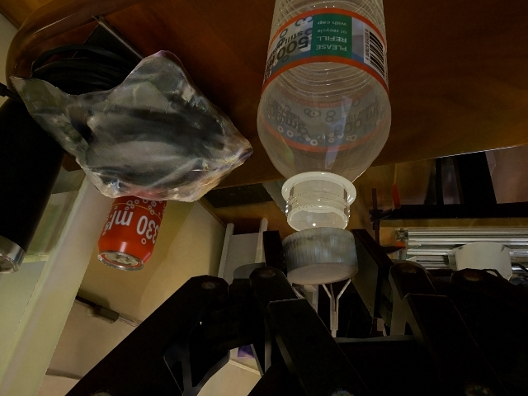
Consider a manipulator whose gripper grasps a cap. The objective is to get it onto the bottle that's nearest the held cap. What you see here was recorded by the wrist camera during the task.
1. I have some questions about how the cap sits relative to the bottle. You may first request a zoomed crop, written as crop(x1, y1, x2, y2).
crop(260, 190, 370, 300)
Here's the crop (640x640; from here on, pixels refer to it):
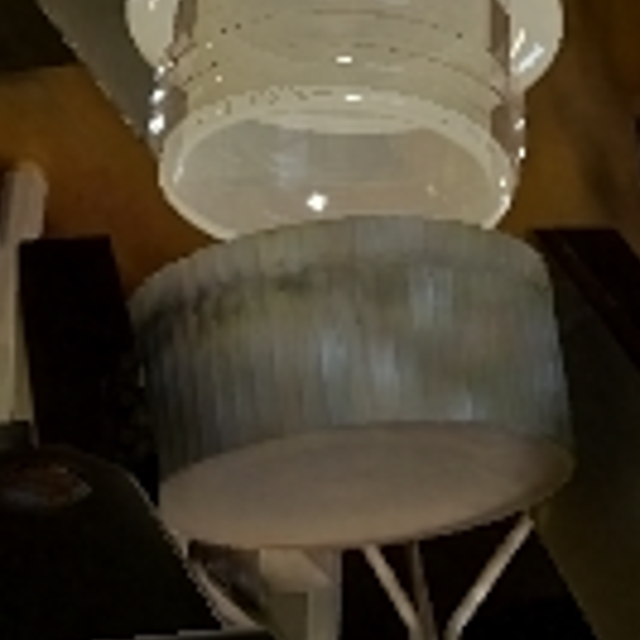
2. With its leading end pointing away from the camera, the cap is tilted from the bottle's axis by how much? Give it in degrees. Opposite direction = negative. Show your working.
If it were straight, the cap would be seen about 65° from end-on
It's seen about 68° from end-on
Its back end leans 68 - 65 = 3° away from the camera, so its leading end points toward the camera
=> -3
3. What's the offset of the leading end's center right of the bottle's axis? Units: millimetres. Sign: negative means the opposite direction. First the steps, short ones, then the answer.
Leading end at (333, 298), bottle at (333, 189)
Gap along the axis ≈ 6.0 mm
Pushed straight on, it lands at (337, 223)
Its miss has a component of 5.5 px right
Scale that way ≈ 13.94 px/mm
Offset = 5.5 / 13.94 = 0.4 mm
=> 0.4
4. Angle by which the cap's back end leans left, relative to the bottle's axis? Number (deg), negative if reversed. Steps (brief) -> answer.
Leading end at (333, 298)
10 mm back along its center line: (351, 429)
If it were straight, that would be at (326, 427)
The difference has a component of 25.0 px right
At about 14.47 px/mm, that's 25.0 / 14.47 = 1.7 mm
Its back end leans asin(1.7 / 10) = 10° that way, so its leading end points left
=> -10
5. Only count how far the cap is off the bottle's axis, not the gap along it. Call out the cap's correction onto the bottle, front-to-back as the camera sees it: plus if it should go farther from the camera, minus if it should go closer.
-5.4 mm
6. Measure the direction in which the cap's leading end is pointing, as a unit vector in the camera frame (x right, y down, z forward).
[-0.06, -0.88, 0.48]
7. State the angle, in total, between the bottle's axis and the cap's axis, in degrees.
10°
